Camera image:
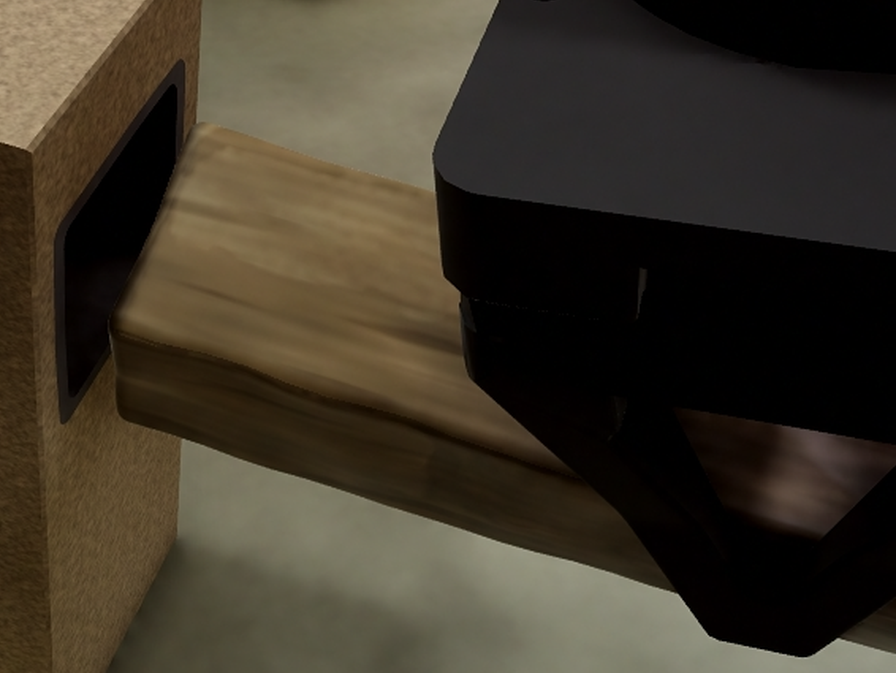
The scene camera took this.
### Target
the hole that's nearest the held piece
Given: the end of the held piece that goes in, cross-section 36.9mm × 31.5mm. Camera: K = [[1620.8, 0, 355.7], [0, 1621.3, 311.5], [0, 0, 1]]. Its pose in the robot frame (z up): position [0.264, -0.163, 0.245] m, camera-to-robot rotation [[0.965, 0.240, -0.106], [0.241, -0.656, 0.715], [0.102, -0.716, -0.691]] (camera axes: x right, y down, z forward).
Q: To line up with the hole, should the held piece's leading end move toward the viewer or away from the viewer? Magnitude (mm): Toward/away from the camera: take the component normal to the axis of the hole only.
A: Away, 3.2 mm
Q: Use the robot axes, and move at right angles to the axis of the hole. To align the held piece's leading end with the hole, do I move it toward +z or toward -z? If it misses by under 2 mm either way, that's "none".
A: none
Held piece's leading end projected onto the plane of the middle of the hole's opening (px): (110, 257)
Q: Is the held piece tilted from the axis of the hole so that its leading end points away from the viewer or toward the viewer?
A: Toward
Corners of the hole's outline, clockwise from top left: (178, 73), (171, 245), (67, 409), (62, 232)
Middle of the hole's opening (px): (123, 239)
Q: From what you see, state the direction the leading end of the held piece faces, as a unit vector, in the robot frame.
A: [-1.00, 0.01, 0.07]
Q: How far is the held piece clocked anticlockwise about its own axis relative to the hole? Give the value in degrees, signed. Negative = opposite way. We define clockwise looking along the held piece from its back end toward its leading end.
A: 18
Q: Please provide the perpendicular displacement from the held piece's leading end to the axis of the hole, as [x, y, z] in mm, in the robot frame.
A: [0.3, 4.4, -0.1]
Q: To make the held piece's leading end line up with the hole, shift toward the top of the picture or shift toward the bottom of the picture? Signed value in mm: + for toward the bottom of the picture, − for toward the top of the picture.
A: -3.0
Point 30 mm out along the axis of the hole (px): (318, 297)
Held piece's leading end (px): (151, 270)
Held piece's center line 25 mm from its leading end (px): (318, 321)
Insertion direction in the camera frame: [-0.95, -0.28, 0.15]
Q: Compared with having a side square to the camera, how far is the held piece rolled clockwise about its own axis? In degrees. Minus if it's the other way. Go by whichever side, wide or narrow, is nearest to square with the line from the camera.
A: 28
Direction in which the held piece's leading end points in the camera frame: [-0.95, -0.30, 0.06]
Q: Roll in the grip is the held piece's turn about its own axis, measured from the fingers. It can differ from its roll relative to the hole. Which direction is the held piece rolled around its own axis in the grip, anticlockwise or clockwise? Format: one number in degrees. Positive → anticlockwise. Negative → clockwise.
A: 13
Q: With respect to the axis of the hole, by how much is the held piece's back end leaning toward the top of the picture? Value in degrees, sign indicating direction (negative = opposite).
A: -1
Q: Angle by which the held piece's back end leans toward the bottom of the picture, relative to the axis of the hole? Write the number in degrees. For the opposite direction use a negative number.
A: 1
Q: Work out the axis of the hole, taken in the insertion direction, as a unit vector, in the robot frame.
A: [-1.00, 0.07, 0.00]
